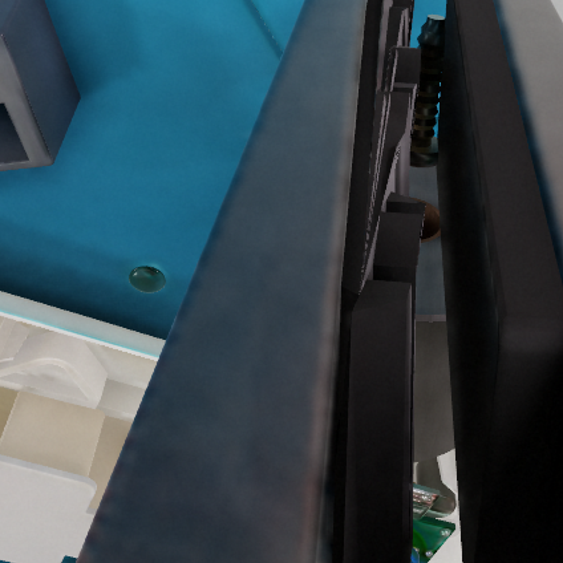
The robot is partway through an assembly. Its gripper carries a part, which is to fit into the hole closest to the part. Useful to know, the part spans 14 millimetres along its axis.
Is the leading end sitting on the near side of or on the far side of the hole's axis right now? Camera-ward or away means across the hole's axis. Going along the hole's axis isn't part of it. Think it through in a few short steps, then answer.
Leading end at (415, 161), hole at (407, 219)
Gap along the axis ≈ 8.8 mm
Pushed straight in, it lands at (400, 234)
Its miss has a component of 16.7 px to the near side
Scale that way ≈ 6.67 px/mm
Offset = 16.7 / 6.67 = 2.5 mm
So: Near side
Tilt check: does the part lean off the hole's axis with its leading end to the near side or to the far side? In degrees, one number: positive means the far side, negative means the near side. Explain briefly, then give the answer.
If it were straight, the part would be seen about 54° from end-on
It's seen about 65° from end-on
Its rear end leans 65 - 54 = 11° to the far side, so its leading end points to the near side
So: -11
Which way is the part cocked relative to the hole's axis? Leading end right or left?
Right
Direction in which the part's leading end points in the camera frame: [-0.14, 0.91, 0.39]
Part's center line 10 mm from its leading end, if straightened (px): (433, 67)
